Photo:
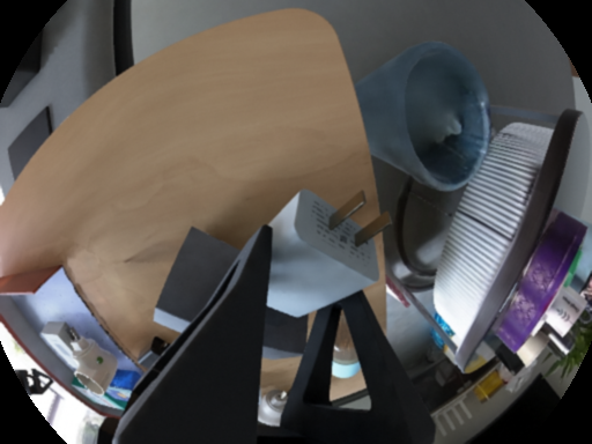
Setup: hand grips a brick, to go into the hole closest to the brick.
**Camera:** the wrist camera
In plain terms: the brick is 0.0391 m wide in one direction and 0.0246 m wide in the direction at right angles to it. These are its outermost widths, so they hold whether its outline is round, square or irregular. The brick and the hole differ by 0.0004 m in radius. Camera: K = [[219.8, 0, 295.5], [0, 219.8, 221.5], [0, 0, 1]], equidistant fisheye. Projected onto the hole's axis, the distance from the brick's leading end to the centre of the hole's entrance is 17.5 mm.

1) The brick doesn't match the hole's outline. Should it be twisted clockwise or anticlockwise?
anticlockwise

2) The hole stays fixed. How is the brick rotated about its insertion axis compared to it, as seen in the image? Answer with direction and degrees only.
clockwise 3 degrees

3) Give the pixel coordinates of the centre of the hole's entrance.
[258, 298]

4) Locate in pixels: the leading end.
[272, 284]

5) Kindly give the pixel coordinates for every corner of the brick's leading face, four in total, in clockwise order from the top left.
[243, 247], [306, 279], [301, 319], [229, 290]

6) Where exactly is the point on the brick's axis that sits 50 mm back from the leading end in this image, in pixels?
[347, 232]

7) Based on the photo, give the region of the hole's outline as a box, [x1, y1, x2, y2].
[218, 265, 290, 329]

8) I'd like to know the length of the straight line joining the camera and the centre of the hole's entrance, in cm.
12.3 cm

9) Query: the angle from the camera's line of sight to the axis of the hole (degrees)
32°

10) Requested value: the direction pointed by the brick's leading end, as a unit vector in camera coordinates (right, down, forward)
[-0.58, 0.54, 0.61]

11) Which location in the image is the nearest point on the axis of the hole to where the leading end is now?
[274, 288]

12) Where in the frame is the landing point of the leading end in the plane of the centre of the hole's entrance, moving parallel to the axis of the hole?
[256, 294]
